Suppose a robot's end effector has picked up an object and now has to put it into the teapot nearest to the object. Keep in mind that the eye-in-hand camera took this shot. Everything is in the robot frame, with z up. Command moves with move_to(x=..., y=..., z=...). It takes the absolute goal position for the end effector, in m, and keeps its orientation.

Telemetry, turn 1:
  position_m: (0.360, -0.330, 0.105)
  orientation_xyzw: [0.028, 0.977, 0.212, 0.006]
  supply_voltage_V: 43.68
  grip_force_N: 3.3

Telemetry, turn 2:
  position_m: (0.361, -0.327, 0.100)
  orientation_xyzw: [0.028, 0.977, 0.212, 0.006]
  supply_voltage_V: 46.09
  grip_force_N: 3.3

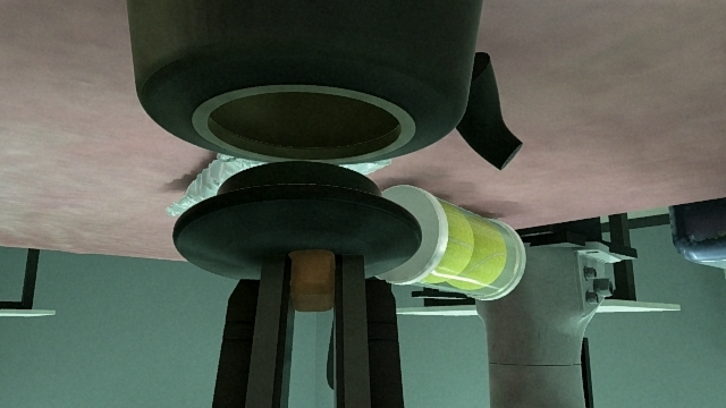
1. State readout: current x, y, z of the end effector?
(0.361, -0.327, 0.100)
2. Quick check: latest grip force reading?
3.3 N
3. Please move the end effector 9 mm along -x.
move_to(x=0.352, y=-0.327, z=0.100)
